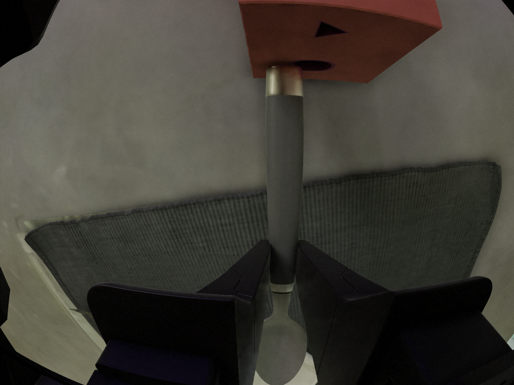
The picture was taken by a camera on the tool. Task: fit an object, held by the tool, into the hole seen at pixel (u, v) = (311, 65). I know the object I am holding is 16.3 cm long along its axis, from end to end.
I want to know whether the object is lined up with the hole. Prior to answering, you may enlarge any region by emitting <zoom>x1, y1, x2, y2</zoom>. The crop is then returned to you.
<zoom>200, 20, 390, 210</zoom>
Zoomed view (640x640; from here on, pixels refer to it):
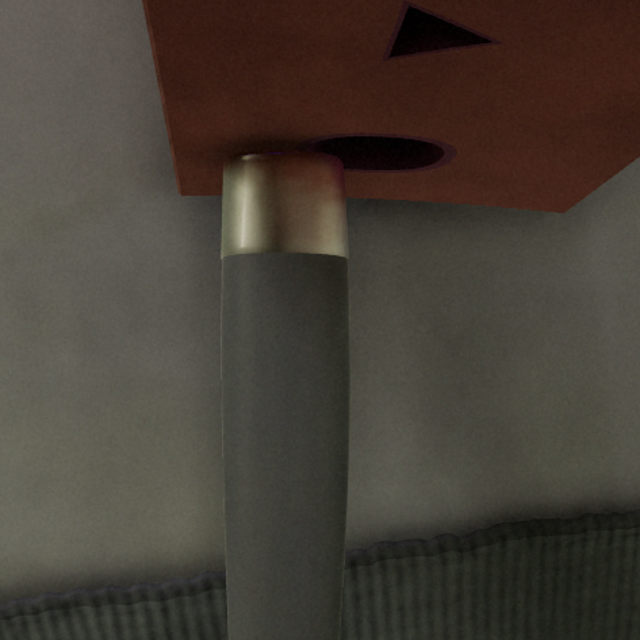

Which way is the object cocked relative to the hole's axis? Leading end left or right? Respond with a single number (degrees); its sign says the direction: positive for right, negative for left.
0

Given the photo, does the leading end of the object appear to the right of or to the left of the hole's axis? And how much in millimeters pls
Left, 11 mm

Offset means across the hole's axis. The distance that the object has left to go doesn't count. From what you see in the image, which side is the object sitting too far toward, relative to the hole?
The left

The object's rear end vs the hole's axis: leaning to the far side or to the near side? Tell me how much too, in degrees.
Far side, 4°

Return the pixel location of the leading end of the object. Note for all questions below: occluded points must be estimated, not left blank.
(283, 158)

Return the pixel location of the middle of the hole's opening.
(375, 154)

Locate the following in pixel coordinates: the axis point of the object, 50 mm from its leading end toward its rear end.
(284, 572)

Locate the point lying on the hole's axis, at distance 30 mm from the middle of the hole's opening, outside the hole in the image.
(381, 399)

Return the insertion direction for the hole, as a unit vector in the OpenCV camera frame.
[0.00, -0.99, -0.12]

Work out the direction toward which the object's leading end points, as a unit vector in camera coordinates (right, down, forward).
[-0.01, -0.98, -0.20]

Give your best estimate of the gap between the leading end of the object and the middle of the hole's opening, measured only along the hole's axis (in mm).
1 mm

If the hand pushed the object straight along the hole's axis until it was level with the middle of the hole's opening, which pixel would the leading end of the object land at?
(283, 153)
